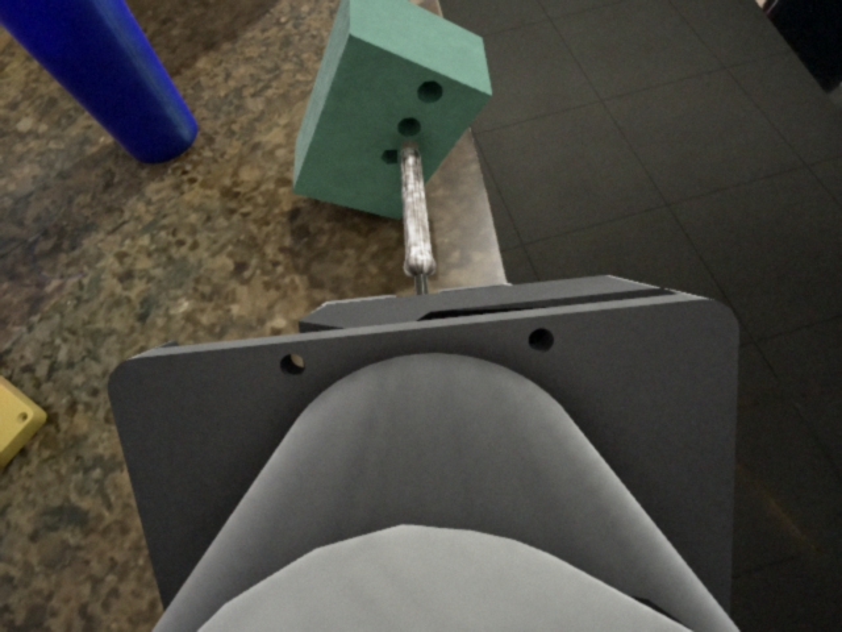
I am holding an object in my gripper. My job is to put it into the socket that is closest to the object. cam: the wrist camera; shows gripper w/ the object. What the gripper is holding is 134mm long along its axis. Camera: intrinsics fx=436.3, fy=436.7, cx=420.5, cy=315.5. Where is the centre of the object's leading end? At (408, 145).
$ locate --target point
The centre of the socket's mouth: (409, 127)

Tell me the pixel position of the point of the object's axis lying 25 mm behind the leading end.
(412, 186)
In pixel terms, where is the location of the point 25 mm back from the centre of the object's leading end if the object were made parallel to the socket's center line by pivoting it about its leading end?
(411, 186)
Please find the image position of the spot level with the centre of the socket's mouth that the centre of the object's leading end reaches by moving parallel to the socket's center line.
(408, 138)
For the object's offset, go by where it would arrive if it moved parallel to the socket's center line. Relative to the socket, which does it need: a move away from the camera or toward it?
toward
